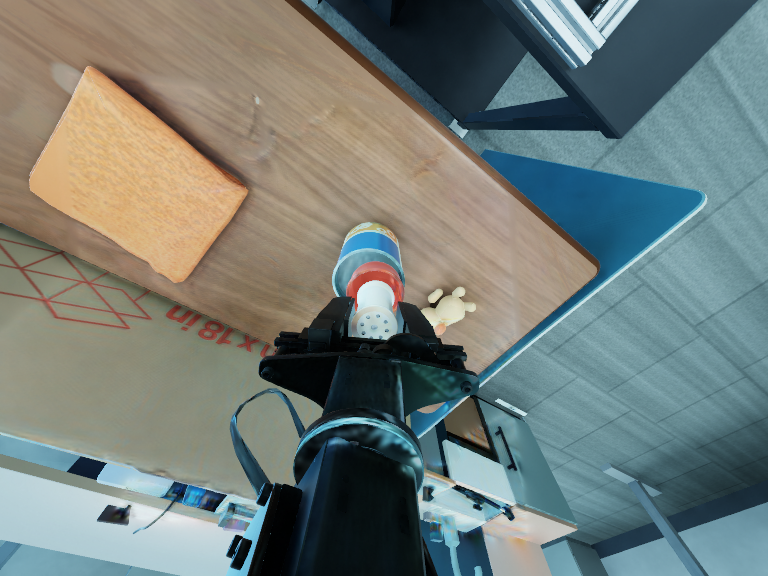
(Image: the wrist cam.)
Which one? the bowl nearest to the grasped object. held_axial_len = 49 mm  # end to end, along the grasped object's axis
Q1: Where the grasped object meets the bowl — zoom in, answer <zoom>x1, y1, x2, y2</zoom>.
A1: <zoom>300, 230, 450, 380</zoom>
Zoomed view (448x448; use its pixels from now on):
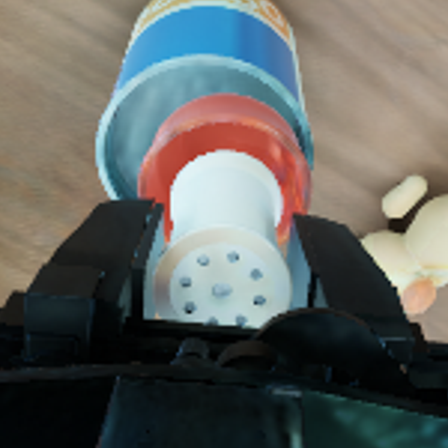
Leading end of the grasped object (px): (226, 203)
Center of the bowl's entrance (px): (225, 193)
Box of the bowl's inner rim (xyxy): [145, 123, 303, 257]
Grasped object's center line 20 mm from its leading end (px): (224, 234)
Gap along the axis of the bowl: 5.4 mm
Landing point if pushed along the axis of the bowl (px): (226, 192)
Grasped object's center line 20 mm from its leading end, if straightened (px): (224, 248)
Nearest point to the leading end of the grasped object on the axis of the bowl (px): (224, 204)

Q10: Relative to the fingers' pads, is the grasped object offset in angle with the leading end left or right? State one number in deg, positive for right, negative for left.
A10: -1

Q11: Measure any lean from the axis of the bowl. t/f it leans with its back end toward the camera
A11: true
